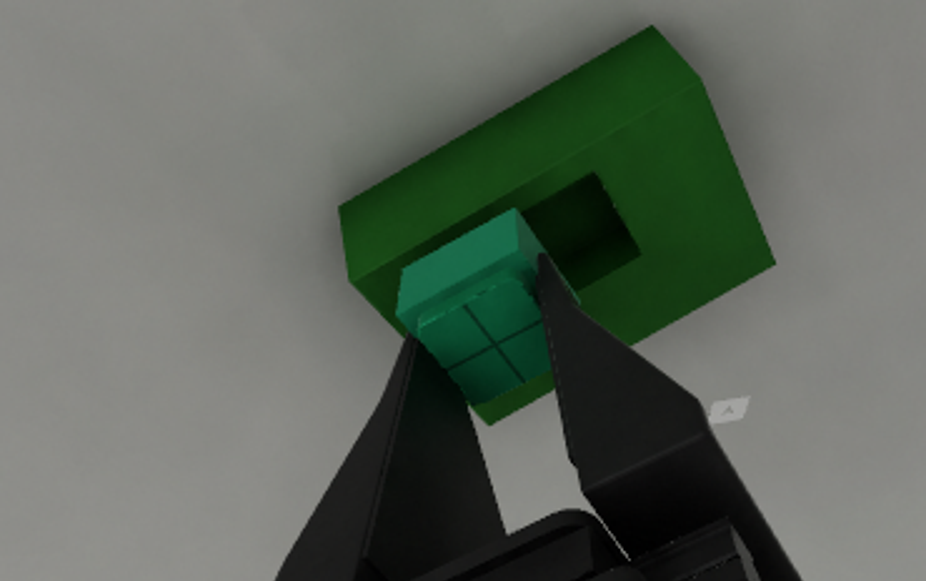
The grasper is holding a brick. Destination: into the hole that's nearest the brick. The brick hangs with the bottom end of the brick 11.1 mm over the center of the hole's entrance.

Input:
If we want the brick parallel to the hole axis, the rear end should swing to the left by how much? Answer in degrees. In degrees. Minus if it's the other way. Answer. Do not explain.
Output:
-9
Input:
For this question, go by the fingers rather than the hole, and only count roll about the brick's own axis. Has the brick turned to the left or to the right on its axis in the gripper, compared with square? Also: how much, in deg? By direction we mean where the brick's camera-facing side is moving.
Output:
left, 1°
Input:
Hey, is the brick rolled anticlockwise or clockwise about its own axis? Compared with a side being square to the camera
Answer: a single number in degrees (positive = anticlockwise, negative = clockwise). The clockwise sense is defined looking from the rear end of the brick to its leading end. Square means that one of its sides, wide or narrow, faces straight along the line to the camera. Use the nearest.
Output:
30
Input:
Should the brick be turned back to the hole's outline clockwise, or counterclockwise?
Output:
clockwise
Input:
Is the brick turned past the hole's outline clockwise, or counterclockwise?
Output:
counterclockwise
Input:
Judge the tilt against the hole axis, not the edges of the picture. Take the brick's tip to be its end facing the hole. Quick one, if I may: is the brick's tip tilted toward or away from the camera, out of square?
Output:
Away
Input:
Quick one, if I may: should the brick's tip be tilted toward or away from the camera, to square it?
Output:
Toward
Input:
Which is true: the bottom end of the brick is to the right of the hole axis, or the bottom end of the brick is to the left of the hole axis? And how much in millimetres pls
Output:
left, 20.0 mm
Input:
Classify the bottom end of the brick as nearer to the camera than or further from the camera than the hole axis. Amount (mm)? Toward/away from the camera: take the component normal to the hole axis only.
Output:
nearer, 7.7 mm
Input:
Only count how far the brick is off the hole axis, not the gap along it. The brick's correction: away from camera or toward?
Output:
Away from the camera.
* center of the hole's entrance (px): (562, 247)
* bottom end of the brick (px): (493, 284)
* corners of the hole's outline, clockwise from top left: (474, 239), (594, 170), (642, 254), (533, 316)
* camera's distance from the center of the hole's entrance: 22.3 cm
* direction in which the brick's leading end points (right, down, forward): [-0.09, -0.45, 0.89]
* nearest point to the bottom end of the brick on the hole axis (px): (575, 274)
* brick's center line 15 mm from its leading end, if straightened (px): (507, 327)
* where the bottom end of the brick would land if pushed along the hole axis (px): (483, 256)
